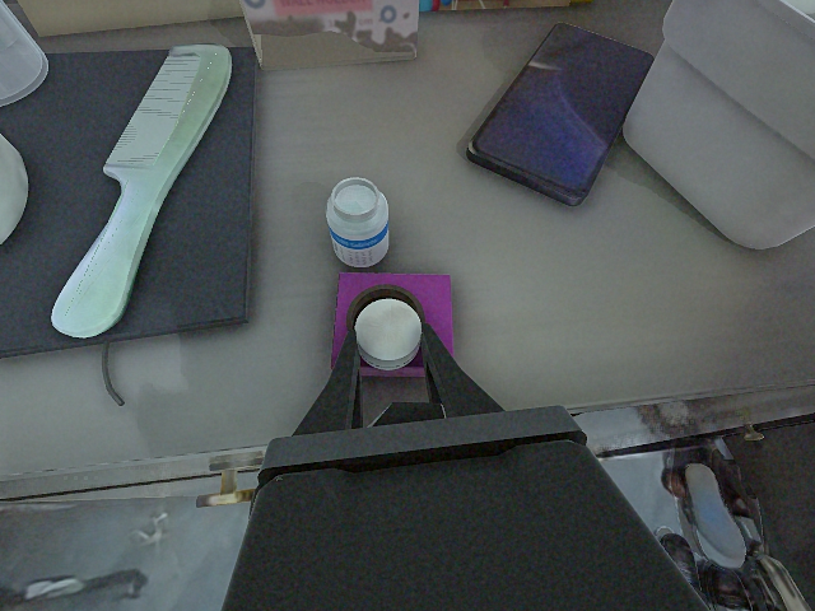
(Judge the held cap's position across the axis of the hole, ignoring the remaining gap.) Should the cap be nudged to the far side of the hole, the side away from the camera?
Yes

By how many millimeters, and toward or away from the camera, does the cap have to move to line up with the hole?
11.4 mm away from the camera.

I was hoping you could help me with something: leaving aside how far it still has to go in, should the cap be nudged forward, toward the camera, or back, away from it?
back
